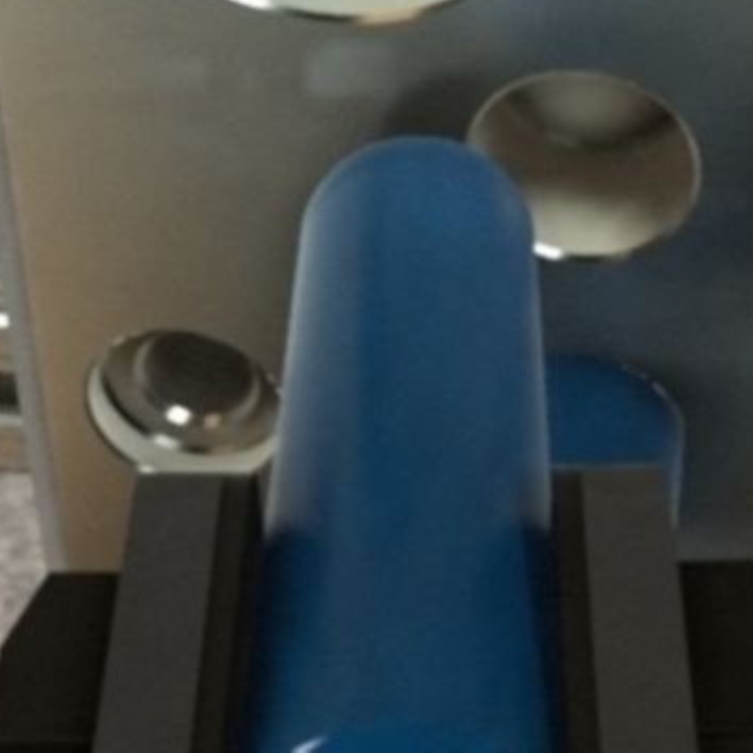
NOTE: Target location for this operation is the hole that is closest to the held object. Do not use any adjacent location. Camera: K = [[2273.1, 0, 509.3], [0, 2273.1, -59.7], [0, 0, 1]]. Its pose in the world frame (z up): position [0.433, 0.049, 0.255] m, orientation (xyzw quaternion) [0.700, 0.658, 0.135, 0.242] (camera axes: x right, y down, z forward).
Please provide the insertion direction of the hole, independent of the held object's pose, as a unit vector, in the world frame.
[0.00, 0.00, -1.00]
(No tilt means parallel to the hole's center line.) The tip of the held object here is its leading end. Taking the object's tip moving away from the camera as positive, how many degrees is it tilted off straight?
10°
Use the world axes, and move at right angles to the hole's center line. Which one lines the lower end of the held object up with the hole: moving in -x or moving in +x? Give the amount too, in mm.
+x, 1.4 mm
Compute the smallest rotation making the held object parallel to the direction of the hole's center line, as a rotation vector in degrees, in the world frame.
[9, 7, 0]
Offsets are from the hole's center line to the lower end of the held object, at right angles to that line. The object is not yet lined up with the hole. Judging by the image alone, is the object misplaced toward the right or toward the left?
Toward the left
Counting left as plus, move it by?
-11.5 mm
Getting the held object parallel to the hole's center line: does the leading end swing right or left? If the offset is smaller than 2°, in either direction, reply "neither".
Right
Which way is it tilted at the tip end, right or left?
left
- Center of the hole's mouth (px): [581, 168]
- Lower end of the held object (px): [418, 234]
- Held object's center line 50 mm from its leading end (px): [404, 677]
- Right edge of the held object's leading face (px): [532, 252]
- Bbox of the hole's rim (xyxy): [470, 74, 694, 257]
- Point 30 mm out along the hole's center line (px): [537, 424]
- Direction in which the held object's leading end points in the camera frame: [-0.02, -0.39, 0.92]
